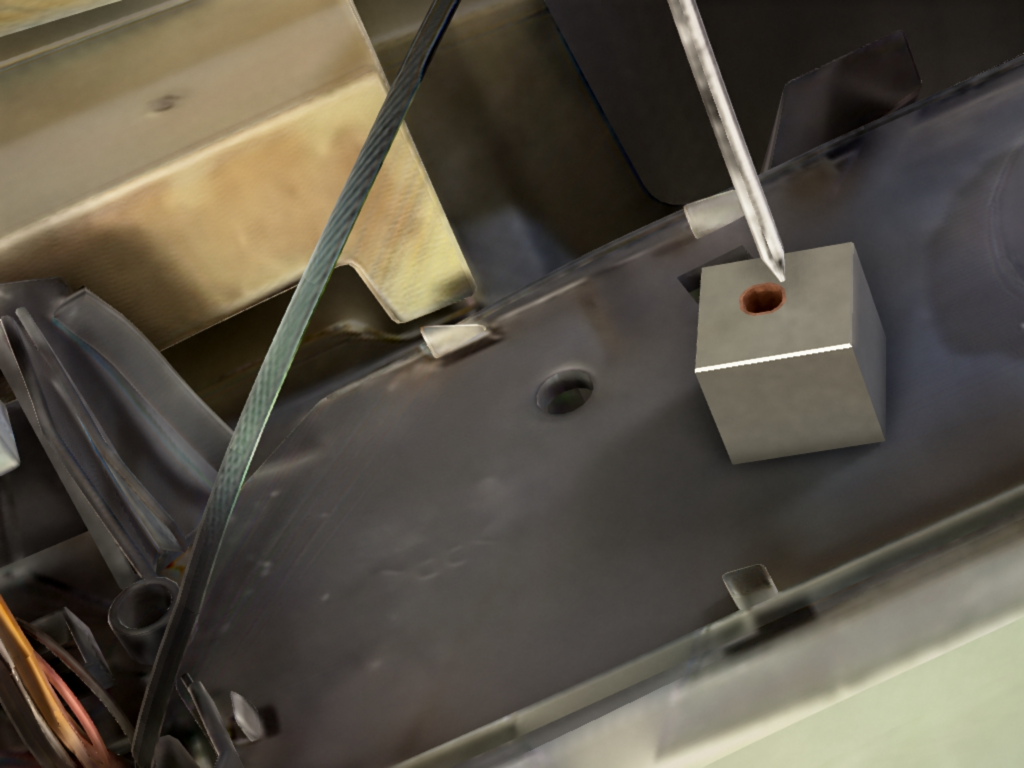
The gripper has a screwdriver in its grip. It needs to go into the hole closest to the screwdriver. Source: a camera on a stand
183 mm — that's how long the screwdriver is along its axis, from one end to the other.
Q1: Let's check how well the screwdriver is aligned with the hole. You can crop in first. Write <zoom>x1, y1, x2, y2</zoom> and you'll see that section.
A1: <zoom>720, 160, 940, 380</zoom>
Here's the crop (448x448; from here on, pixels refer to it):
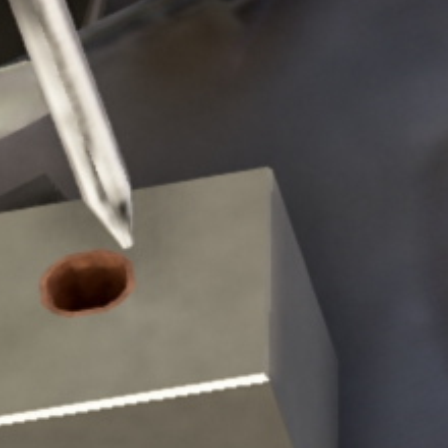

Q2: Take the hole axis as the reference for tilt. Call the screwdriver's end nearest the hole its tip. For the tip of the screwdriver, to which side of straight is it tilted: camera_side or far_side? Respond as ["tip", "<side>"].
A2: ["tip", "camera_side"]

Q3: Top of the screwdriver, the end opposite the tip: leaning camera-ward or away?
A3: Away

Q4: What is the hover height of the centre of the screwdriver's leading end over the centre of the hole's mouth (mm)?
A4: 2.9 mm

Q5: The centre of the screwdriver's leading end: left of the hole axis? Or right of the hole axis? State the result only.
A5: right

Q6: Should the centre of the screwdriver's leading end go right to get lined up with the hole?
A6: no

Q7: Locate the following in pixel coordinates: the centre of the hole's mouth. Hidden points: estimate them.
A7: (86, 283)

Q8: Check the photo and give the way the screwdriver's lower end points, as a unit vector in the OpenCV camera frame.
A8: [0.35, 0.80, 0.48]

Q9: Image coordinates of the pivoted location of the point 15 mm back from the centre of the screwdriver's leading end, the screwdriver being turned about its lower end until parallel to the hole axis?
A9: (82, 122)

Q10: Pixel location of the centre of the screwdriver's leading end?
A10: (127, 245)
